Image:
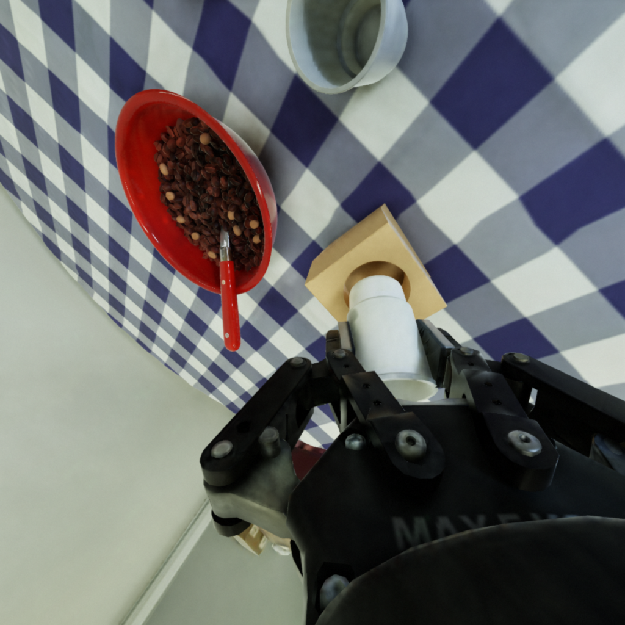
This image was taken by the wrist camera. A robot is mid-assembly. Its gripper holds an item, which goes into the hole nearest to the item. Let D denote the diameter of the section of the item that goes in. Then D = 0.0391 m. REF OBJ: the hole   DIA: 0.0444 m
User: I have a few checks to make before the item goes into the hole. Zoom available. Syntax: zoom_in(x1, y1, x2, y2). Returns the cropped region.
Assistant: zoom_in(210, 190, 480, 460)
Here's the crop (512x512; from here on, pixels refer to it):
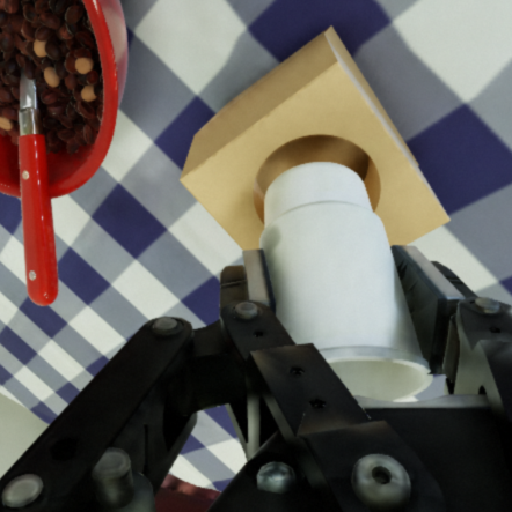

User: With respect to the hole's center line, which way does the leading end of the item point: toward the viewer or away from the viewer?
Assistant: Toward

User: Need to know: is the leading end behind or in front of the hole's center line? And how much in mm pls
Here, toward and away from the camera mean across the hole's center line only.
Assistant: In front, 5.8 mm

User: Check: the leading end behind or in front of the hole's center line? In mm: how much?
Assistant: In front, 5.8 mm

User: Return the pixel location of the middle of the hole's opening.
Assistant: (315, 194)

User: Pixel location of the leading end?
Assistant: (312, 187)

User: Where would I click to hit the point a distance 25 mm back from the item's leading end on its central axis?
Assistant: (322, 249)

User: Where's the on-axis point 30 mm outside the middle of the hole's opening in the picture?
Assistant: (323, 236)

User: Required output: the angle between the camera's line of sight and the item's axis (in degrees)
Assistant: 52.2°

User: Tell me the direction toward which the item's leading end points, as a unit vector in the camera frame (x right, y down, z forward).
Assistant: [0.00, -0.83, 0.56]

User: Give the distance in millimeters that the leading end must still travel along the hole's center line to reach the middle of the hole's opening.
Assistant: 6.4 mm

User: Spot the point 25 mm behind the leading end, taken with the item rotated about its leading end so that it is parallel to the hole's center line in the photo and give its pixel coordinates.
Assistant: (318, 223)

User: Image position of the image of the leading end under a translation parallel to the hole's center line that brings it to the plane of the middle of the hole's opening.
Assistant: (311, 179)
